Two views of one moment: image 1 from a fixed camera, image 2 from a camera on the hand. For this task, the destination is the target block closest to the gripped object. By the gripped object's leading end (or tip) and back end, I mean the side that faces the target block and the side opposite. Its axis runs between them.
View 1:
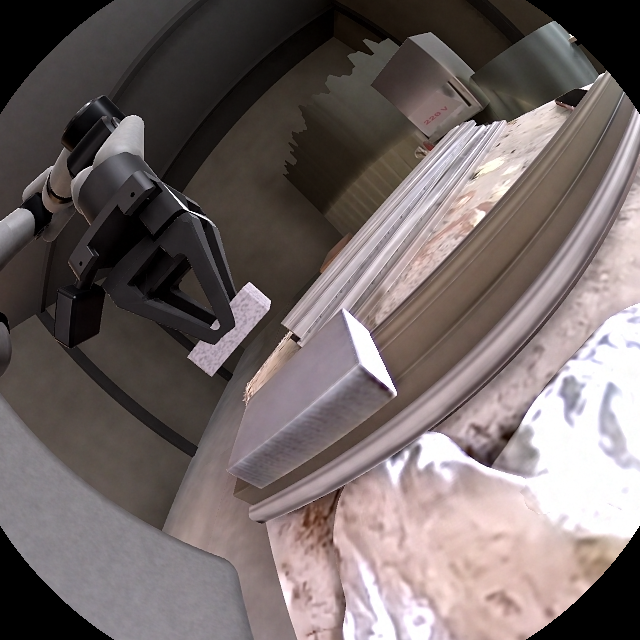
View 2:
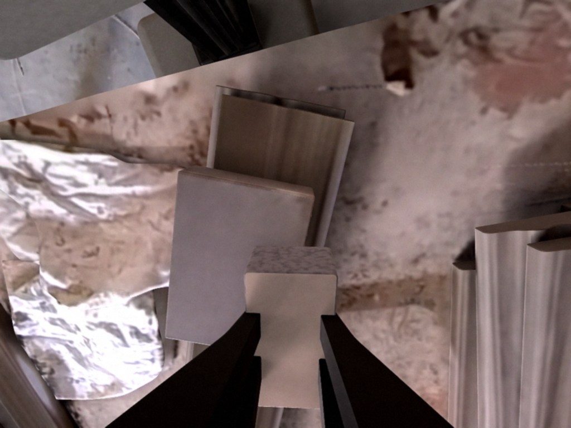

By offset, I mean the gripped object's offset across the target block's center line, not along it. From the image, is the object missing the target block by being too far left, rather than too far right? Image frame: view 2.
No
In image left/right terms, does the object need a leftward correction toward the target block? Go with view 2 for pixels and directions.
Yes
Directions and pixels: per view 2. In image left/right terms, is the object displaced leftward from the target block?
No
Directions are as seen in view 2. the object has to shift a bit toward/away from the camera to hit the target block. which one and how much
away, 10 mm
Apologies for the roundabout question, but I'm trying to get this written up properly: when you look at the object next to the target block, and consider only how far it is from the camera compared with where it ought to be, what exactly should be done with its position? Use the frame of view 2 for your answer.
Move it farther from the camera
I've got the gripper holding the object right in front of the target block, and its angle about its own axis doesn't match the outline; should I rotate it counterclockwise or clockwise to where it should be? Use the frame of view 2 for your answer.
Rotate it 11° clockwise.
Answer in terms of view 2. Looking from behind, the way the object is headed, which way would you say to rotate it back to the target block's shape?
Clockwise.
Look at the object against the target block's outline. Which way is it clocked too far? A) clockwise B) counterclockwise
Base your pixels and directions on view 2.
B
